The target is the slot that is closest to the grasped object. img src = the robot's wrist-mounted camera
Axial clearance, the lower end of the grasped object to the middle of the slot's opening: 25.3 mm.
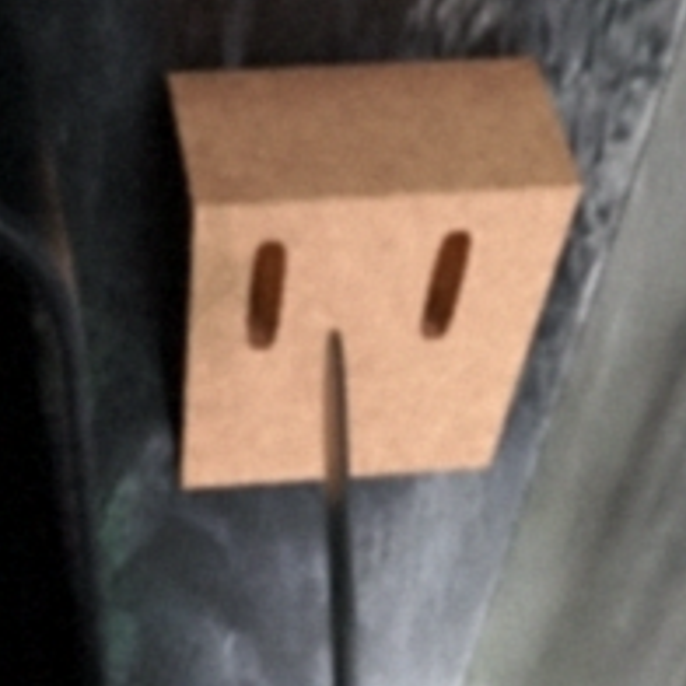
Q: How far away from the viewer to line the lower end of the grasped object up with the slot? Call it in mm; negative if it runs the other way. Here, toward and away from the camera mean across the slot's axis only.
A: 5.9

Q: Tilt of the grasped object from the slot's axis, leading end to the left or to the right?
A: Right

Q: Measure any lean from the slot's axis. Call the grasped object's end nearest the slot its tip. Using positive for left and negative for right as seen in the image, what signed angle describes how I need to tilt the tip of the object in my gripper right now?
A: 8°

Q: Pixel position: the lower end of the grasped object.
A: (331, 343)

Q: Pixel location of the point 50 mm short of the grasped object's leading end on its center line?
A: (340, 554)

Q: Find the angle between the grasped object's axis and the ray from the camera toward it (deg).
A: 38 degrees

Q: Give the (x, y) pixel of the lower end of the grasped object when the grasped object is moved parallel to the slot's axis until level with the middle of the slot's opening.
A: (308, 250)
